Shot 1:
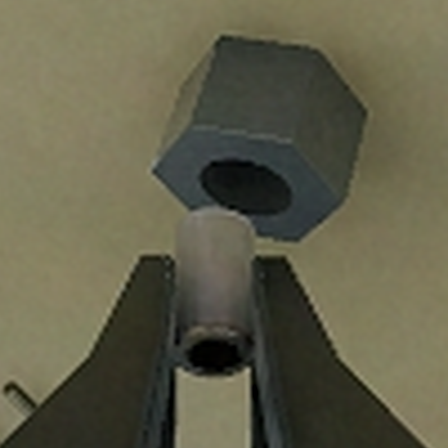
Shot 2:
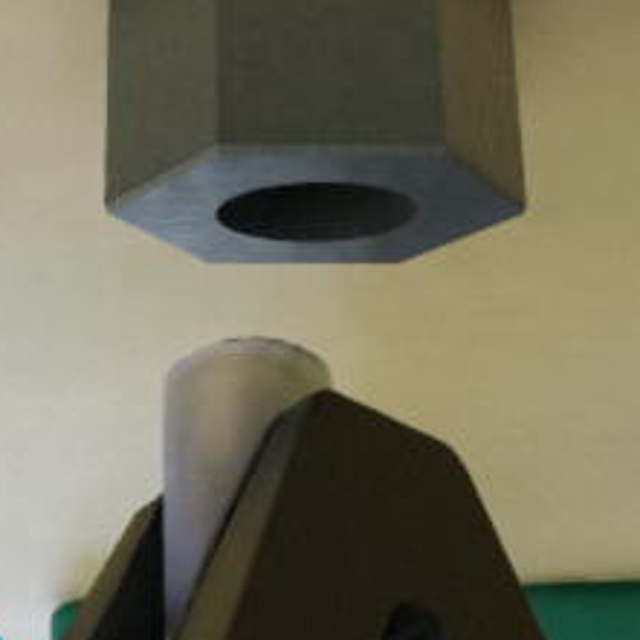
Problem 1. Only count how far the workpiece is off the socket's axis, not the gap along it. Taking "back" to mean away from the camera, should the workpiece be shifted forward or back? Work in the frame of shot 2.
back
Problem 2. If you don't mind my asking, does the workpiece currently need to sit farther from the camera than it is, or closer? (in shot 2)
farther
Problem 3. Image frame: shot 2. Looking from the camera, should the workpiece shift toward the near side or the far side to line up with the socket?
Far side
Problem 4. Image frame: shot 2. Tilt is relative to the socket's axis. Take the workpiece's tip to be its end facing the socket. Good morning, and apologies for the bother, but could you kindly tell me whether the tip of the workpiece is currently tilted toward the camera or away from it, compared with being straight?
Away
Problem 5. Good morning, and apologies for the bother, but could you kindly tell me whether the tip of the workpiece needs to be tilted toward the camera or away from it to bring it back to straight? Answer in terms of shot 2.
Toward
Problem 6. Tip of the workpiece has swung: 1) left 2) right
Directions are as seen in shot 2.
1
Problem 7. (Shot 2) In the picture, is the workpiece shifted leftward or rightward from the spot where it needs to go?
It's shifted leftward.
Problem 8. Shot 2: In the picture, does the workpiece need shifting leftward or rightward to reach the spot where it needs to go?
It needs shifting rightward.
